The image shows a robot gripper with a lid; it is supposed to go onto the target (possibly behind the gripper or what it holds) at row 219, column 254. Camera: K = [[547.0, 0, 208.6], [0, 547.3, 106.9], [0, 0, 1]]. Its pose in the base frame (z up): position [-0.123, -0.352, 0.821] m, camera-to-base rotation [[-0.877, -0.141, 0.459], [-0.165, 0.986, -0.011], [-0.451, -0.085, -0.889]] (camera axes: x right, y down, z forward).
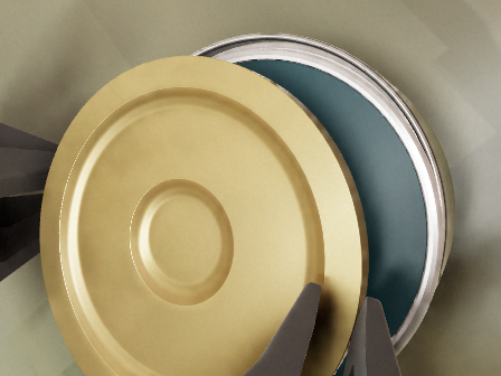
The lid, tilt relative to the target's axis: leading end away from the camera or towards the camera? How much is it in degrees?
4° towards

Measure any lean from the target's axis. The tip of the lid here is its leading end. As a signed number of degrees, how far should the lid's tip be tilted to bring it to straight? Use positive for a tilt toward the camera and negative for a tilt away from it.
-4°

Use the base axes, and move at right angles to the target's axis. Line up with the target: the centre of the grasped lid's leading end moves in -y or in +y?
-y

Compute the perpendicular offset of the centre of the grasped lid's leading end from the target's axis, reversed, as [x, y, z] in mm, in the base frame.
[-17.0, -9.4, 0.0]

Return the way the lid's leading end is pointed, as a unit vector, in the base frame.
[-0.06, -0.02, -1.00]

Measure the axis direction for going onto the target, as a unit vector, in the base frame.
[0.00, 0.00, -1.00]

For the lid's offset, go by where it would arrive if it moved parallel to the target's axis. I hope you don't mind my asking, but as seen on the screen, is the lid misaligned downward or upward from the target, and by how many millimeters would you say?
Downward, 1 mm

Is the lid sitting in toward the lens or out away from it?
out

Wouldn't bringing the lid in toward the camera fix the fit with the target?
Yes
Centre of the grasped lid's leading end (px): (189, 238)
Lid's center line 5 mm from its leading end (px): (180, 240)
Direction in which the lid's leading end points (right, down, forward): [0.50, 0.07, 0.86]
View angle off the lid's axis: 33°
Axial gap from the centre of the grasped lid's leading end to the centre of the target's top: 8 mm
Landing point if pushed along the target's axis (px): (201, 235)
